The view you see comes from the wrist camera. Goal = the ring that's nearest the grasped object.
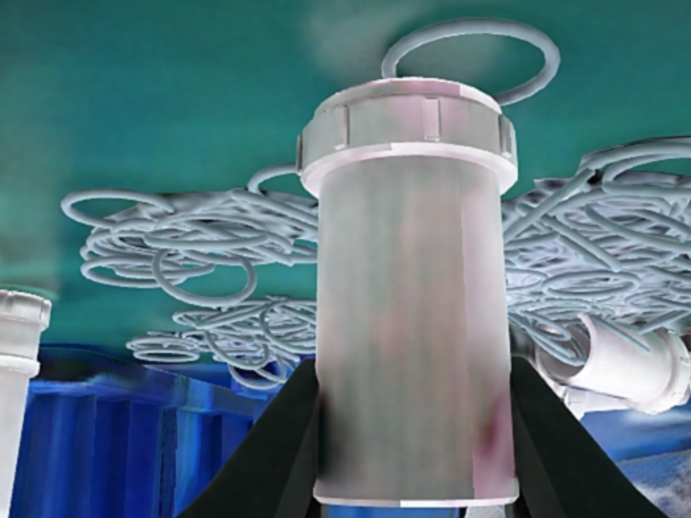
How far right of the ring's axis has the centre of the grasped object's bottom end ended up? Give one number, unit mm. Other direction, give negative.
-8.9
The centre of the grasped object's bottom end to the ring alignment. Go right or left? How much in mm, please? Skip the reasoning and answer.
Right, 8.9 mm
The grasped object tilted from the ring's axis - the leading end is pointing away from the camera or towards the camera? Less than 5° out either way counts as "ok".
ok
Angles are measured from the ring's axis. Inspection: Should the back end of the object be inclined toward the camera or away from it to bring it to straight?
The back end should be inclined 2° toward the camera.
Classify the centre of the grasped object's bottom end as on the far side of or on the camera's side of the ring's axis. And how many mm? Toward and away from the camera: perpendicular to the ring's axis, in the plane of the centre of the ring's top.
Far side, 5.5 mm
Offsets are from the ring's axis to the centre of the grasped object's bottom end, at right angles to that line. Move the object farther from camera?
No
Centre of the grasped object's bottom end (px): (407, 115)
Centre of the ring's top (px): (469, 73)
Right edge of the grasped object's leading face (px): (501, 111)
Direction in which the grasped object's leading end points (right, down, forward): [0.00, -0.94, 0.35]
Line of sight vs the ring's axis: 62°
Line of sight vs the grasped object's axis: 67°
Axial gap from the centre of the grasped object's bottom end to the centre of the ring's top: 3.3 mm
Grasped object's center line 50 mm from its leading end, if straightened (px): (416, 497)
